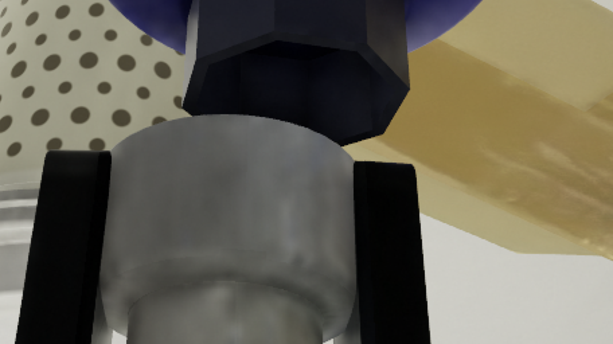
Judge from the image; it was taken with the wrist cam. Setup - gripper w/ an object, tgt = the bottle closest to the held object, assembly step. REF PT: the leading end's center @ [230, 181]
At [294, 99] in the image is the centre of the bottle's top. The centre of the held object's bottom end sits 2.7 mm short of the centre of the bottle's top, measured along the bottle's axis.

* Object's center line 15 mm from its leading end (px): [226, 310]
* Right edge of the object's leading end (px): [362, 183]
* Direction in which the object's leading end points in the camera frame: [0.02, -0.81, 0.58]
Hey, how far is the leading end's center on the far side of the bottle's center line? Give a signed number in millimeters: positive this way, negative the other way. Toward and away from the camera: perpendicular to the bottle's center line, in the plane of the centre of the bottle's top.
12.8
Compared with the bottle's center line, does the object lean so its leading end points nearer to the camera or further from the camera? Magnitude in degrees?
0 degrees
